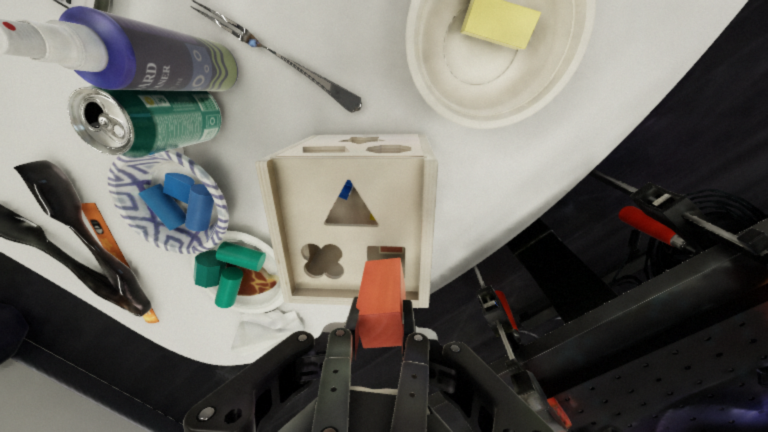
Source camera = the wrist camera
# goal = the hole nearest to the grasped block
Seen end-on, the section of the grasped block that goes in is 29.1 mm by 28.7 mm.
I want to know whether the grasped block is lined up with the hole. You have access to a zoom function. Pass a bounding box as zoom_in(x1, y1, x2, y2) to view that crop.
zoom_in(310, 210, 470, 370)
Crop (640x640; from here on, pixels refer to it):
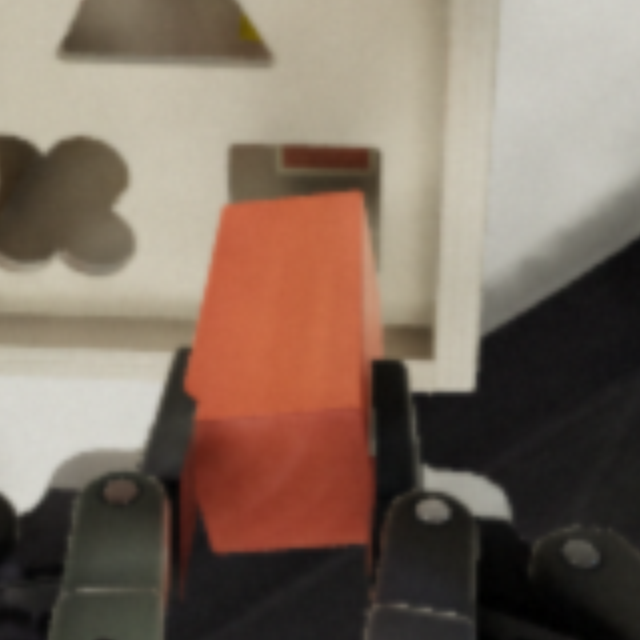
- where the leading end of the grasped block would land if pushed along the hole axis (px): (310, 183)
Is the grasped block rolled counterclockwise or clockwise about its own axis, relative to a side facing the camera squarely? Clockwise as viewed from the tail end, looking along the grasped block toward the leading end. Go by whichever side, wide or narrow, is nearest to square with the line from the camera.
counterclockwise
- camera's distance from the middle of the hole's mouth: 25.7 cm
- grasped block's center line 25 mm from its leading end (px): (296, 335)
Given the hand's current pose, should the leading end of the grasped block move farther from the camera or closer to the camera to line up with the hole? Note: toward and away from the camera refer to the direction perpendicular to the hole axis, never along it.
farther
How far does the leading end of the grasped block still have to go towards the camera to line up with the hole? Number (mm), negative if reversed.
-8
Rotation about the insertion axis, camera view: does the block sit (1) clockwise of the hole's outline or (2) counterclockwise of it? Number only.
2
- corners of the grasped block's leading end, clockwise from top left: (221, 203), (361, 186), (381, 303), (247, 317)
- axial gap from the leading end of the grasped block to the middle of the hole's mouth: 27 mm
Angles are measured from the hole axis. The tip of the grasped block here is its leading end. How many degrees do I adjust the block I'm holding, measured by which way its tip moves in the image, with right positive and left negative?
2°
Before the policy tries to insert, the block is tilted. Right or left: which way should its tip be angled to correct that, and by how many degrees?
Right, 2 degrees
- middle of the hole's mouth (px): (304, 211)
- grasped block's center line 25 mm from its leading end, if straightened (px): (293, 335)
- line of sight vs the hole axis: 34°
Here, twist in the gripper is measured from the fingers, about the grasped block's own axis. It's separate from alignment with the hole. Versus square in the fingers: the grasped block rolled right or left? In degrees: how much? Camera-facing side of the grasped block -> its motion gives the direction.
11° left
